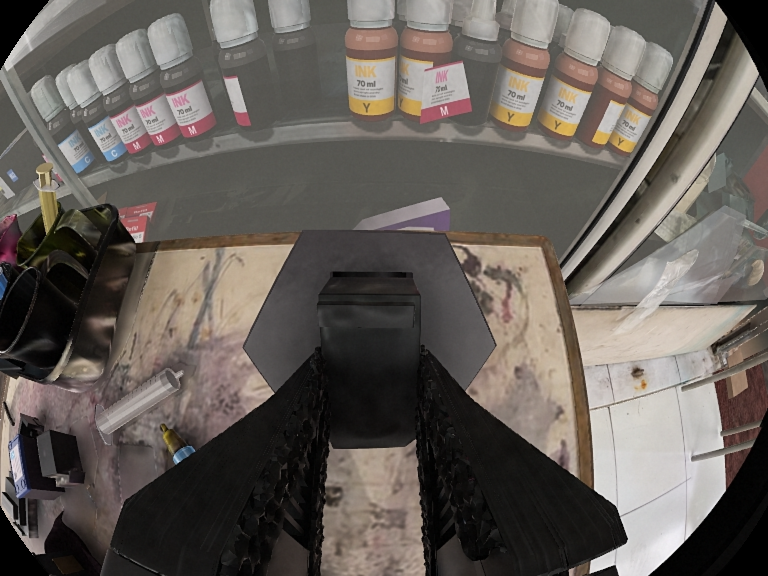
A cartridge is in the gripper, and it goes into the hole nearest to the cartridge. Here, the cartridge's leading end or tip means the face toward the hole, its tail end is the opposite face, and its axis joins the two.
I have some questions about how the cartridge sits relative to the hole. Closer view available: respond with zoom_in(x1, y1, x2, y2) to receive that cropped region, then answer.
zoom_in(270, 170, 550, 450)
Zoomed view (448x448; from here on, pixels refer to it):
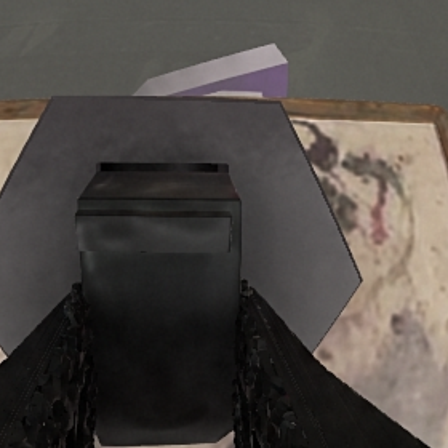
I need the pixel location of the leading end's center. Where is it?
[166, 295]
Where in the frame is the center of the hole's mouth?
[164, 288]
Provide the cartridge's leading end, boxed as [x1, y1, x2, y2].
[95, 171, 229, 392]
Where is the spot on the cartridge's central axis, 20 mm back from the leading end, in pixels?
[164, 344]
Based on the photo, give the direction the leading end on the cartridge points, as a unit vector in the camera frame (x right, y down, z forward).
[-0.01, -0.26, 0.97]
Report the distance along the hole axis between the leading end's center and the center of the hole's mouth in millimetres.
4.1 mm
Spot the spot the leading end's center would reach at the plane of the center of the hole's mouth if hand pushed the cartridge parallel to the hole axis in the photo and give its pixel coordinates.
[165, 288]
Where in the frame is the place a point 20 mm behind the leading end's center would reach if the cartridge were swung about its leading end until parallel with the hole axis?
[173, 336]
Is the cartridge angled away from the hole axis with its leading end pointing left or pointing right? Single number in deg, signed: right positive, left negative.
5.8
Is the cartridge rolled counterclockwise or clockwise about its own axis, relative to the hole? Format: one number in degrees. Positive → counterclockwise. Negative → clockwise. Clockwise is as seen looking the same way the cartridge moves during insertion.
1.1
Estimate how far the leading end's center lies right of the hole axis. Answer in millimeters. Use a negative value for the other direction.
0.0
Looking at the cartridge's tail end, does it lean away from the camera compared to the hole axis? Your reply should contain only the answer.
Yes
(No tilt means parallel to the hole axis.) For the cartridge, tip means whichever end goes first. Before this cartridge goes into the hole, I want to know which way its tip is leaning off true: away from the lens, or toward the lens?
Toward the lens
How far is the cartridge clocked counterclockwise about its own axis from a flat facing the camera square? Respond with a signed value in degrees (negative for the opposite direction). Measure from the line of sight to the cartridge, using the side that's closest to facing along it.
2.3
